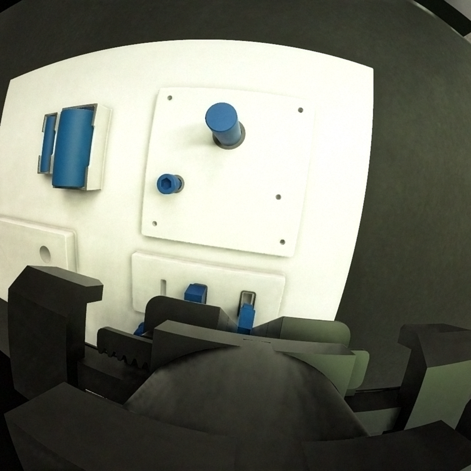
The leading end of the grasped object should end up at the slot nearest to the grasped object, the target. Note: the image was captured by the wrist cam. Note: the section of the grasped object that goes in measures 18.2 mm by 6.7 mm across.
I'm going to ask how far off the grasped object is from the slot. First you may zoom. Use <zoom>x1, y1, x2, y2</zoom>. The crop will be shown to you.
<zoom>190, 260, 290, 360</zoom>
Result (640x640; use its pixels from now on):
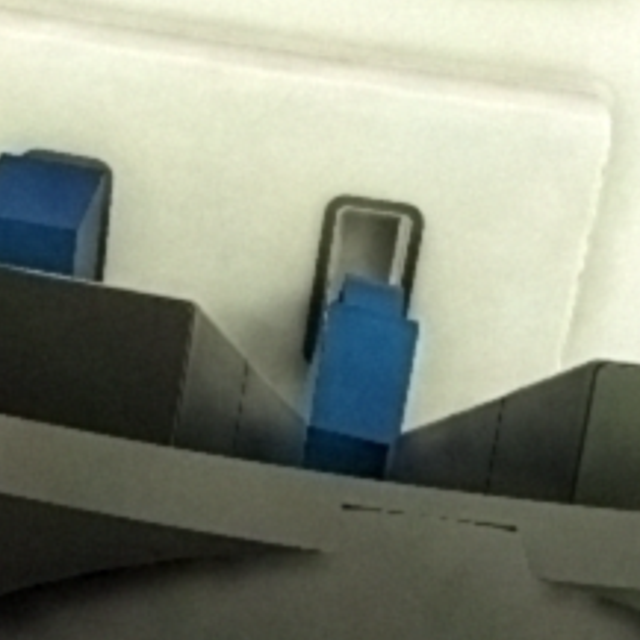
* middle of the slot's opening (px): (362, 288)
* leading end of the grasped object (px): (353, 345)
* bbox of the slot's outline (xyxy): [317, 209, 408, 364]
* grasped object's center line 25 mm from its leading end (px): (341, 468)
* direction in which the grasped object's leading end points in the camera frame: [0.09, -0.21, 0.97]
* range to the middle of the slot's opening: 17.9 cm
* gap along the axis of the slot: 2.9 mm
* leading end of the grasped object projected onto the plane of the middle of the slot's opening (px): (354, 333)
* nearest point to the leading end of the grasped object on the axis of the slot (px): (361, 300)
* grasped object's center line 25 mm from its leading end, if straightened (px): (345, 467)
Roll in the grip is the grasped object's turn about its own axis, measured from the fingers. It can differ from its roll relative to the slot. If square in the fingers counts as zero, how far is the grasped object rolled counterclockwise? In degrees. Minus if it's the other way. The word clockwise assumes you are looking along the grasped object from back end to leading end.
-7
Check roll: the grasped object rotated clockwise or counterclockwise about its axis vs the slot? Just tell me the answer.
clockwise
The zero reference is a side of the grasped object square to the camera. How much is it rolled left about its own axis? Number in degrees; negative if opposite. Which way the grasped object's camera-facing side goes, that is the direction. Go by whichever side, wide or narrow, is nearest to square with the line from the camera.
-10
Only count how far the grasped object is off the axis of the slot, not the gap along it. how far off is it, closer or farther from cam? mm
farther, 6.0 mm
